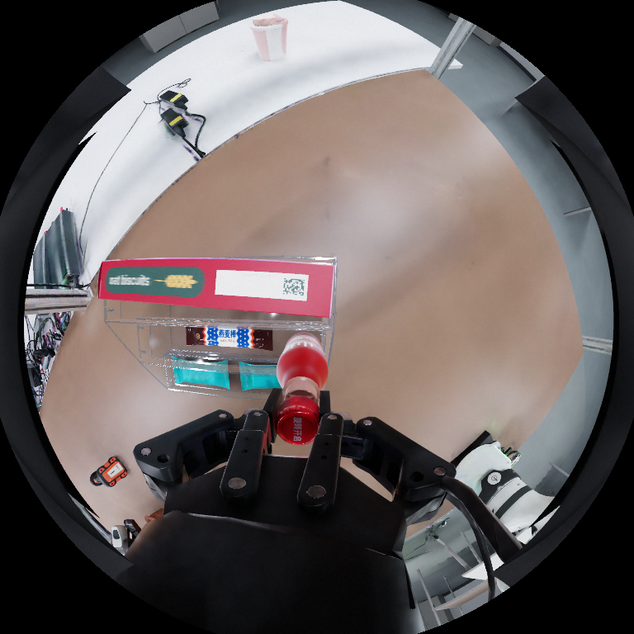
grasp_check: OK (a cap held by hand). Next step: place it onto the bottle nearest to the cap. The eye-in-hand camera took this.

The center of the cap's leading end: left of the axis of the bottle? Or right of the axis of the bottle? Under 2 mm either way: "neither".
neither
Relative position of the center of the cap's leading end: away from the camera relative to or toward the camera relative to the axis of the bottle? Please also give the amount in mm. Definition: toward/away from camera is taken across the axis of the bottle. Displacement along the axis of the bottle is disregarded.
4.4 mm away
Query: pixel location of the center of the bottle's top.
[300, 404]
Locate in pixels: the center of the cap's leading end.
[299, 413]
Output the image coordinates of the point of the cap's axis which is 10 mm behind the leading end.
[298, 421]
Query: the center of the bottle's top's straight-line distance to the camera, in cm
15.9 cm
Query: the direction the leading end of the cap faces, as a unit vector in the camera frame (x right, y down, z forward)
[-0.01, -0.12, 0.99]
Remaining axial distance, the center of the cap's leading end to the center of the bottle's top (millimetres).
4.8 mm
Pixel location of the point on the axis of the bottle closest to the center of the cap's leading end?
[300, 407]
